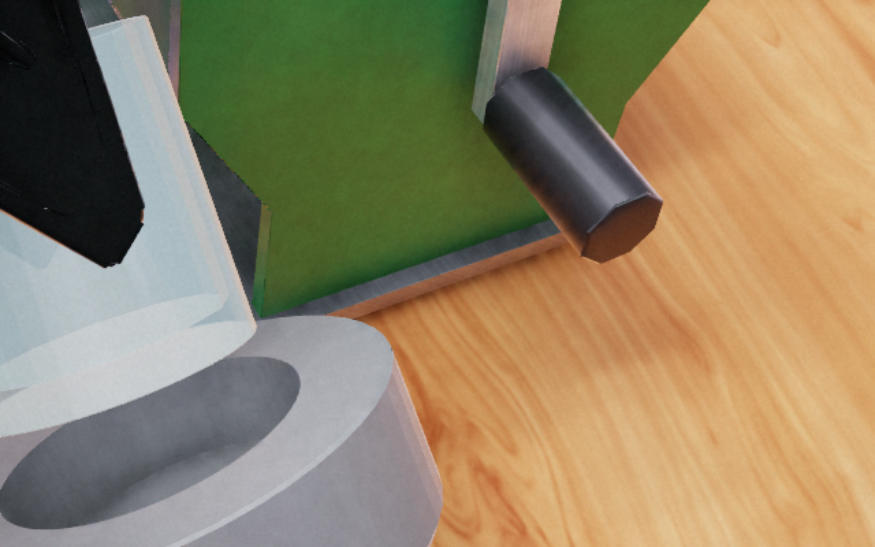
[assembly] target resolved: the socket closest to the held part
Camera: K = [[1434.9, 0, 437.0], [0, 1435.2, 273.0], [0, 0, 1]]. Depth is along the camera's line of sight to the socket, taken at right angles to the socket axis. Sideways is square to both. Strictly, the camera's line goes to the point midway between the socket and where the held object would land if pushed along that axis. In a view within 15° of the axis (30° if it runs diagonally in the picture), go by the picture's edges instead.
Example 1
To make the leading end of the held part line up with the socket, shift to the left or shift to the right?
Right
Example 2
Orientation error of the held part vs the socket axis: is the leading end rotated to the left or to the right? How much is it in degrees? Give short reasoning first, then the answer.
Leading end at (116, 375)
20 mm back along its center line: (81, 283)
If it were straight, that would be at (76, 288)
The difference has a component of 7.0 px to the right
At about 5.17 px/mm, that's 7.0 / 5.17 = 1.4 mm
Its rear end leans asin(1.4 / 20) = 4° that way, so its leading end points to the left
Answer: Left, 4 degrees
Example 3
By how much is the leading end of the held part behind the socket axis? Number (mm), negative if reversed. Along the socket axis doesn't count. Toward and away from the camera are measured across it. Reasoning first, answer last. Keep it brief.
Leading end at (116, 375), socket at (150, 436)
Gap along the axis ≈ 12.8 mm
Pushed straight in, it lands at (140, 429)
Its miss has a component of 9.9 px away from the viewer
Scale that way ≈ 1.74 px/mm
Offset = 9.9 / 1.74 = 5.7 mm
Answer: 5.7
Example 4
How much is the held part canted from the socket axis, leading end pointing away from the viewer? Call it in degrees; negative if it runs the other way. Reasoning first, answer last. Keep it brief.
If it were straight, the held part would be seen about 72° from end-on
It's seen about 80° from end-on
Its rear end leans 80 - 72 = 8° away from the viewer, so its leading end points toward the viewer
Answer: -8
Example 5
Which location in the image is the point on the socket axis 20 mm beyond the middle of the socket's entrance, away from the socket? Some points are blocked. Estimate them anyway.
(111, 349)
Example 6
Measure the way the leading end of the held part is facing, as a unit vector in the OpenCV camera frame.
[0.30, 0.93, 0.18]
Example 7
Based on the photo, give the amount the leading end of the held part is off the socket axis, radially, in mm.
5.8 mm
